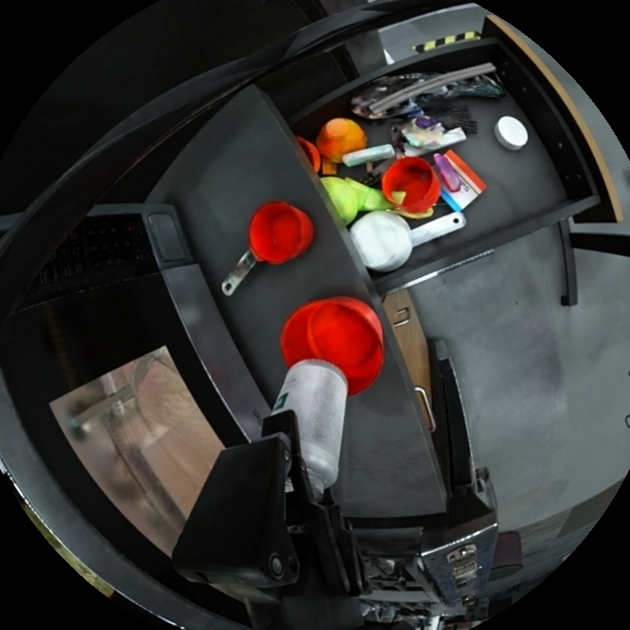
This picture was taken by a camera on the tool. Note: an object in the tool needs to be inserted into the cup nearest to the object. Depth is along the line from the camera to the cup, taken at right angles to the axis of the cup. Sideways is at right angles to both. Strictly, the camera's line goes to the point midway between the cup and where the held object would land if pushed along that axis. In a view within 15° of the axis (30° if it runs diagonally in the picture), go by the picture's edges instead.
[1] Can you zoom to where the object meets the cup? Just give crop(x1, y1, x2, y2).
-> crop(140, 240, 430, 530)
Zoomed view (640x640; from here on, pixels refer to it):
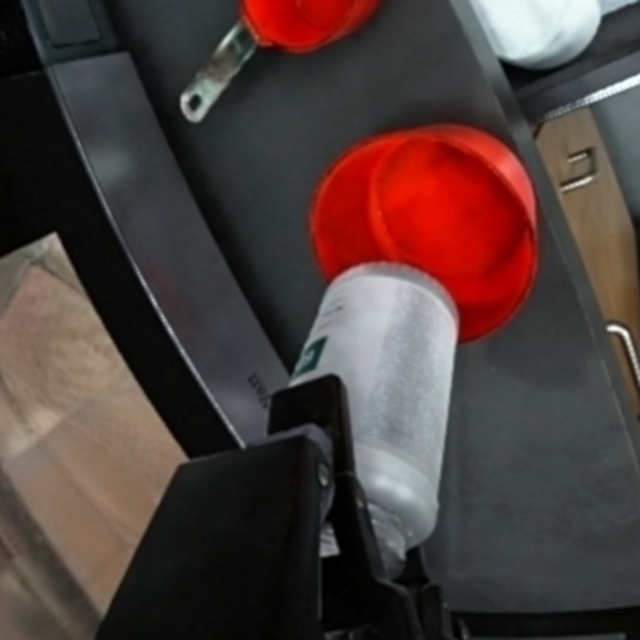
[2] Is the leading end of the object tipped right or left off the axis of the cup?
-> left
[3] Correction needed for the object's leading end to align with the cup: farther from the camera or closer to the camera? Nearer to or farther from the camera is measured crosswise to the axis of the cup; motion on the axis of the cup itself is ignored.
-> closer
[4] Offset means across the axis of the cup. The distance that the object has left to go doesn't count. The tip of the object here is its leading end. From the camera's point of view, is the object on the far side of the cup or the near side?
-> The far side
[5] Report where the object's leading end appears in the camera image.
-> (391, 312)
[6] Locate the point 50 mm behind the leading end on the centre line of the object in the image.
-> (365, 410)
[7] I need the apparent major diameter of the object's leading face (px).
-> 129 px
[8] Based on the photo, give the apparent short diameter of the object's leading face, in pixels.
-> 95 px
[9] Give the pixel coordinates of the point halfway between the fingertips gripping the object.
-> (345, 440)
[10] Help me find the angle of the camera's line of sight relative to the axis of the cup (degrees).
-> 32 degrees
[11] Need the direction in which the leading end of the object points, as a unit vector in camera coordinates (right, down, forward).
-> [0.17, -0.42, 0.89]
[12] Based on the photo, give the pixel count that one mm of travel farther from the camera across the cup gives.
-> 2.2
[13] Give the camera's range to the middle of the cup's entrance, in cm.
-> 20.8 cm
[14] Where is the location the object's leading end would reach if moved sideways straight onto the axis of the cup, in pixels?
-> (404, 263)
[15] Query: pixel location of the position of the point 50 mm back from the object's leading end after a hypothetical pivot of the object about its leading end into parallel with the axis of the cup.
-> (332, 390)
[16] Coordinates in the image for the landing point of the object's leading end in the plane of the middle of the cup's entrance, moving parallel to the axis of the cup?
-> (402, 296)
